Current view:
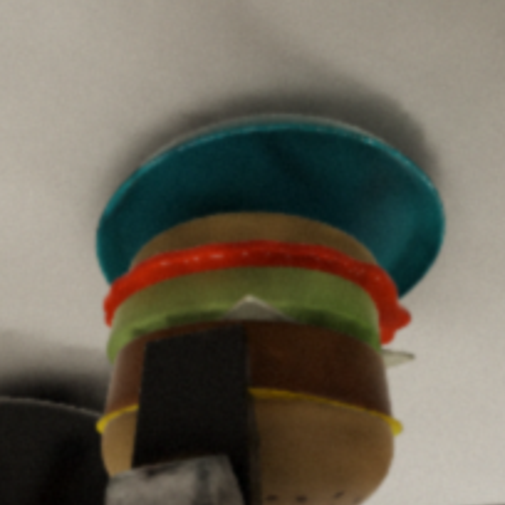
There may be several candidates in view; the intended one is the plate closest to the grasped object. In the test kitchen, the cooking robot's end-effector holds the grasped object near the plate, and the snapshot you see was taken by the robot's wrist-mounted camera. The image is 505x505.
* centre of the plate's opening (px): (272, 264)
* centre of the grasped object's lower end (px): (258, 282)
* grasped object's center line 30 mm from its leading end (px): (255, 384)
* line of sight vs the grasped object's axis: 60°
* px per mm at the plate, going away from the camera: 2.0
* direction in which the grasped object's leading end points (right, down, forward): [0.02, -0.84, 0.54]
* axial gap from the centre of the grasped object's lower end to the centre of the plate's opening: 5.4 mm
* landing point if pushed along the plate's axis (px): (257, 267)
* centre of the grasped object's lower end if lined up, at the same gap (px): (274, 279)
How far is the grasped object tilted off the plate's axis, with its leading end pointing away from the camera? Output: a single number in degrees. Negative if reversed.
-5
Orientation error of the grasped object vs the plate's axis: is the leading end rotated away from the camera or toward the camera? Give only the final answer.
toward
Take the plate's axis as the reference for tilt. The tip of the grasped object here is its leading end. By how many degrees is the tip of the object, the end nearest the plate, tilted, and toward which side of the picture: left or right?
5° to the right
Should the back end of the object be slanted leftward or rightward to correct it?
It should be slanted rightward.
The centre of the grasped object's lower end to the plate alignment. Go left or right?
right
